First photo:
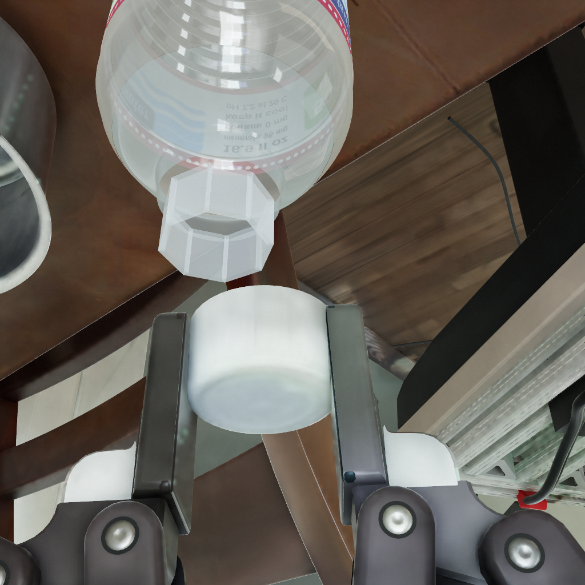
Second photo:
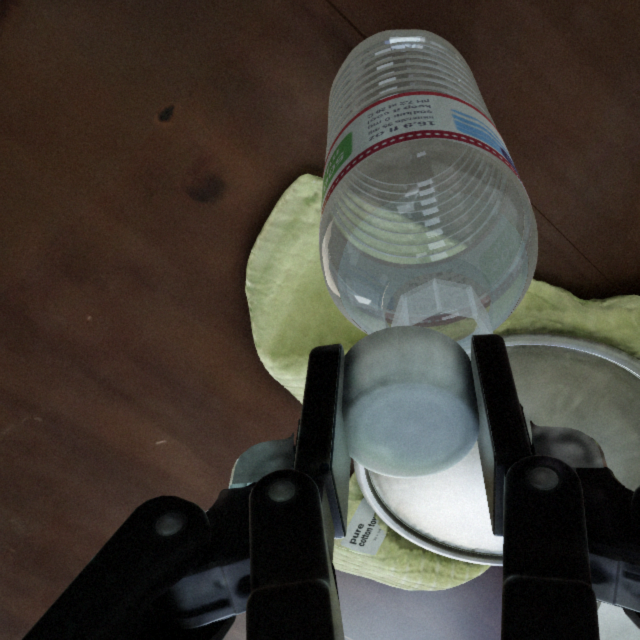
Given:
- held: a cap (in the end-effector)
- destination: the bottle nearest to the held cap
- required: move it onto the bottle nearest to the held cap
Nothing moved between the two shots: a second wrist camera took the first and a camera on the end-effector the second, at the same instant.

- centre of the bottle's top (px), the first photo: (215, 247)
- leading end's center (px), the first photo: (263, 329)
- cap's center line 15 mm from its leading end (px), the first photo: (263, 394)
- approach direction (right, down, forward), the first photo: [-0.01, -0.80, 0.59]
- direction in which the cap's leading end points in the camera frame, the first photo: [-0.03, -0.79, 0.61]
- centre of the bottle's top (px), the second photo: (444, 348)
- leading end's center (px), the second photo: (405, 379)
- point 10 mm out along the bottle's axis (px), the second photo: (449, 374)
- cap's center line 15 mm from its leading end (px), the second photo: (407, 426)
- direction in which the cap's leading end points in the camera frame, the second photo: [0.06, -0.58, 0.81]
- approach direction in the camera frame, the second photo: [0.03, -0.57, 0.82]
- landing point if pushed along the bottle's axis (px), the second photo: (401, 333)
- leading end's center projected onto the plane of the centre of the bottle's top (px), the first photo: (264, 262)
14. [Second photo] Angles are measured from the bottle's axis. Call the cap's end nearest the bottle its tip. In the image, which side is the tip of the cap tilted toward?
Right
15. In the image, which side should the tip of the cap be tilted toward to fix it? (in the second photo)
Left
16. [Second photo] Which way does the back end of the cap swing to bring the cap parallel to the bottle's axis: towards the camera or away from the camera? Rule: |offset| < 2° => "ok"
ok
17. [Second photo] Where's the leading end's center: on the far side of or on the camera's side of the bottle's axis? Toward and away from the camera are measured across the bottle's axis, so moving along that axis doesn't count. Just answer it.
camera's side
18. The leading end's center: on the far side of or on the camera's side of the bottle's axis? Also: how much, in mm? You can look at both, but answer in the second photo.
camera's side, 6.1 mm
